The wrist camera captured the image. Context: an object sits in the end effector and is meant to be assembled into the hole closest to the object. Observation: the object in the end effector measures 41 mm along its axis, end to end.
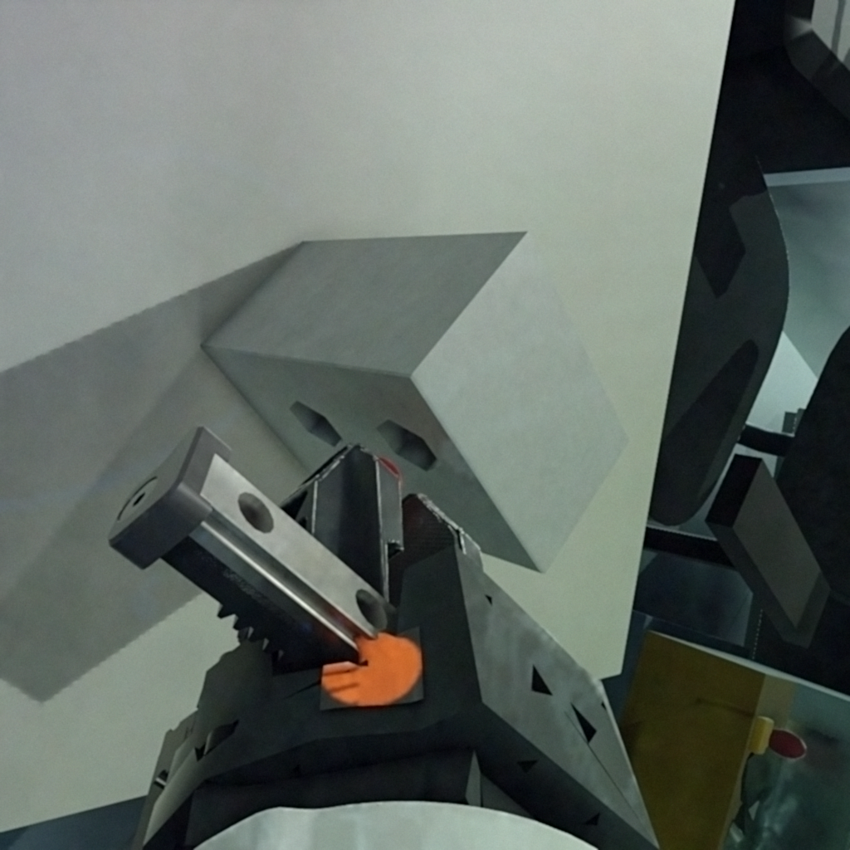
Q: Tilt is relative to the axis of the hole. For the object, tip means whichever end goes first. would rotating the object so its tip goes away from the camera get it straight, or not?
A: yes

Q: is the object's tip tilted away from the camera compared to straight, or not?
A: no
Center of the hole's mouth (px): [408, 446]
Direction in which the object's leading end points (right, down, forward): [0.61, -0.75, 0.25]
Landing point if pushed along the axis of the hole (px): [409, 439]

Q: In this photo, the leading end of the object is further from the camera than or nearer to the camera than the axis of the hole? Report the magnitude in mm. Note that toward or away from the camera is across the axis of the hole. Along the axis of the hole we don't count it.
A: Nearer, 4.0 mm

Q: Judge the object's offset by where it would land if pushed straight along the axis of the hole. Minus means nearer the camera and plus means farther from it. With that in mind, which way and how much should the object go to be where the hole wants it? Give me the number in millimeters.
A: +4.0 mm
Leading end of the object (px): [390, 462]
